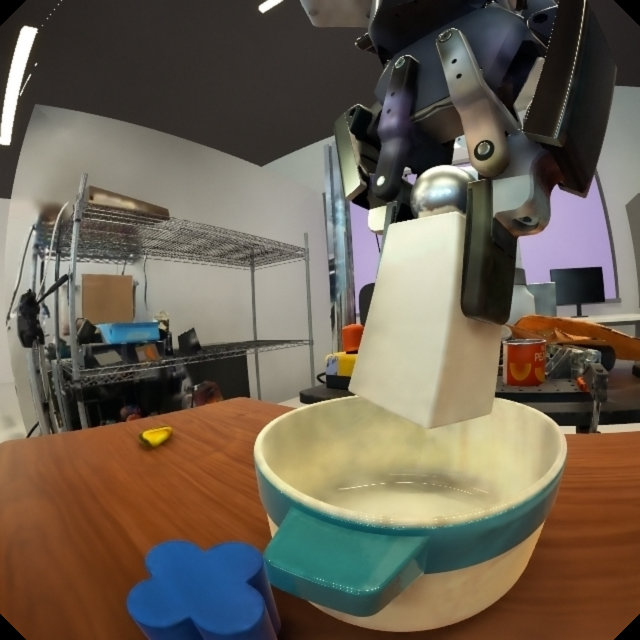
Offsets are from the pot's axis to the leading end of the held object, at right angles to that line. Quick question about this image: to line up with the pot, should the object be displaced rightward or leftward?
It should be displaced leftward.

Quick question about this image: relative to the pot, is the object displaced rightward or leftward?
It's displaced rightward.

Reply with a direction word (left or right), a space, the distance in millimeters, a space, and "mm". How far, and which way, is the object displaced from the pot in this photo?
right 4 mm

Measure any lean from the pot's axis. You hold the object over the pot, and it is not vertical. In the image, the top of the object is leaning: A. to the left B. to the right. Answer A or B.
B

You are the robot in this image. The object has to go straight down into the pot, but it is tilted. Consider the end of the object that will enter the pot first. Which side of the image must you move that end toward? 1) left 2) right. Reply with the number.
2

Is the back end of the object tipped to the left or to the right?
right

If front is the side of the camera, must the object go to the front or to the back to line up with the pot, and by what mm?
To the back, 22 mm.
